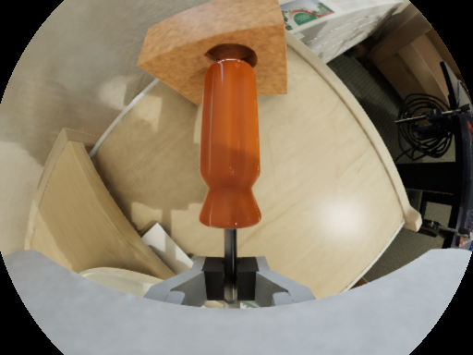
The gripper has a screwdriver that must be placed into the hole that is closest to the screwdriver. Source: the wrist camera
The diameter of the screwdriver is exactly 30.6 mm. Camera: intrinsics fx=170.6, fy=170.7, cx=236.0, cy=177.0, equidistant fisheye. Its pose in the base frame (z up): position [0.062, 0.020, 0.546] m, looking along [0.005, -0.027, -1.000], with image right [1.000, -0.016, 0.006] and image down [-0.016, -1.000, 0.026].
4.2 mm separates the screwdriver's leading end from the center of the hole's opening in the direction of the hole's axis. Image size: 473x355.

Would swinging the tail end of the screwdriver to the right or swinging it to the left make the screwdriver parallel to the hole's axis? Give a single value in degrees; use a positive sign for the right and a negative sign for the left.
1
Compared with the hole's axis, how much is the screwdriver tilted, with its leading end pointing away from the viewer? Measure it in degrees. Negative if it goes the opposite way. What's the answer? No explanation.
8
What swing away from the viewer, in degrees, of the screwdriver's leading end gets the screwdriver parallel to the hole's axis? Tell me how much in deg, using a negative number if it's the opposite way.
-8
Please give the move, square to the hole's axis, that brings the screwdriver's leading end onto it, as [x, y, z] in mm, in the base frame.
[0.1, 0.0, 6.3]
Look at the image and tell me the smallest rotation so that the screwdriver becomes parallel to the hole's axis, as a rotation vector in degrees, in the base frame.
[8, 0, 0]
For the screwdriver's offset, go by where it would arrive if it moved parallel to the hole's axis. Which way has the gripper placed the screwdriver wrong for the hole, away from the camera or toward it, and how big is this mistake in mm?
Away from the camera, 6.3 mm.
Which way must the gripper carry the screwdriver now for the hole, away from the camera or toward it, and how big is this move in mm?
Toward the camera, 6.3 mm.
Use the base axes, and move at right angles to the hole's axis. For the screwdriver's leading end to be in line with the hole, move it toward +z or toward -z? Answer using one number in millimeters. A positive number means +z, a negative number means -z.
6.3
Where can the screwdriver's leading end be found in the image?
(230, 71)
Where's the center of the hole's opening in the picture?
(230, 60)
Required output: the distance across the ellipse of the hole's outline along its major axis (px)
55
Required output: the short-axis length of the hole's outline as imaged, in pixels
31
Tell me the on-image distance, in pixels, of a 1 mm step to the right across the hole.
1.7
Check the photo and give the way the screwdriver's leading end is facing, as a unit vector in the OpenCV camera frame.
[-0.01, -0.99, 0.11]
